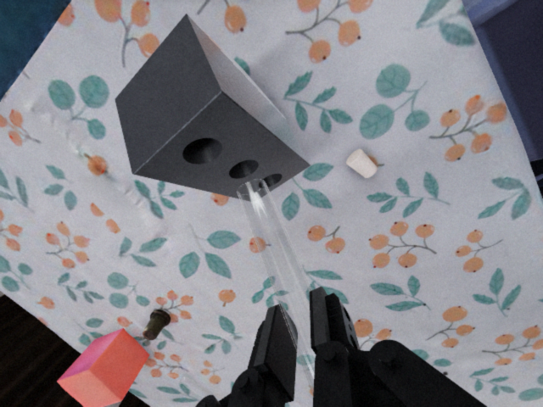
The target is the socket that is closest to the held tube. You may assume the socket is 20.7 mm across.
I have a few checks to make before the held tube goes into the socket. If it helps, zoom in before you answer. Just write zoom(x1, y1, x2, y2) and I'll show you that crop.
zoom(140, 140, 320, 320)
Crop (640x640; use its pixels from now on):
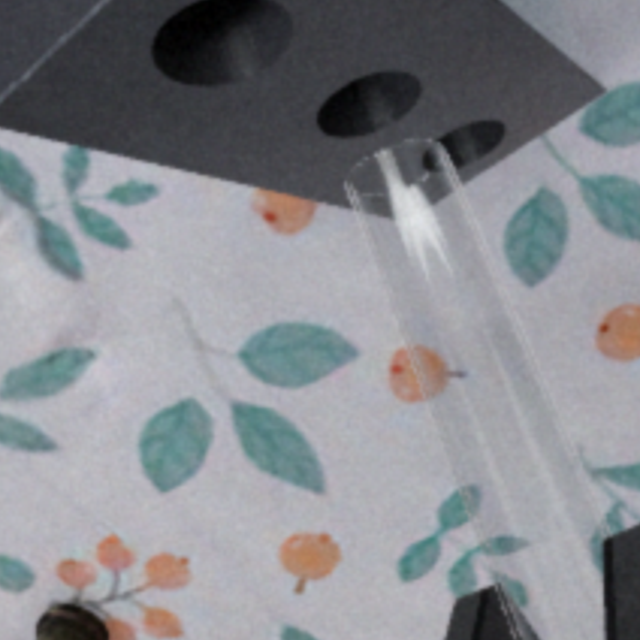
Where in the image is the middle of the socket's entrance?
(370, 105)
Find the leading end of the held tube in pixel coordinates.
(395, 168)
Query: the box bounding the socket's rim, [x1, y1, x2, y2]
[316, 71, 421, 137]
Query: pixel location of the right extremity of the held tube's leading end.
(445, 148)
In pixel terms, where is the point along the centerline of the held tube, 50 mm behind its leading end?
(500, 427)
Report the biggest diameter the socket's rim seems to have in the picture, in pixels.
111 px
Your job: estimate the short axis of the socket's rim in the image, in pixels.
56 px
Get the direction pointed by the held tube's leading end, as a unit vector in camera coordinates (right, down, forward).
[-0.37, -0.87, 0.33]
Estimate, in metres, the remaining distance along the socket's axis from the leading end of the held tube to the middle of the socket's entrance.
0.0132 m
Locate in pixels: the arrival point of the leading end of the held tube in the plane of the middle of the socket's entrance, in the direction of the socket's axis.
(370, 110)
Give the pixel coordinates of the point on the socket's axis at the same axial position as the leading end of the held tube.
(395, 165)
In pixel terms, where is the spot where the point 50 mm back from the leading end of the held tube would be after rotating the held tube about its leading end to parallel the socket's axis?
(506, 424)
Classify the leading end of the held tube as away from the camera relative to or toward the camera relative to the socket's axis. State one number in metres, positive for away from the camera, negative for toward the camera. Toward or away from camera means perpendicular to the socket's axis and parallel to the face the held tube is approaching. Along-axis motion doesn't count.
0.0015
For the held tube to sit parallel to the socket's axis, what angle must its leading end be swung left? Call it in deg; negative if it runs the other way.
1
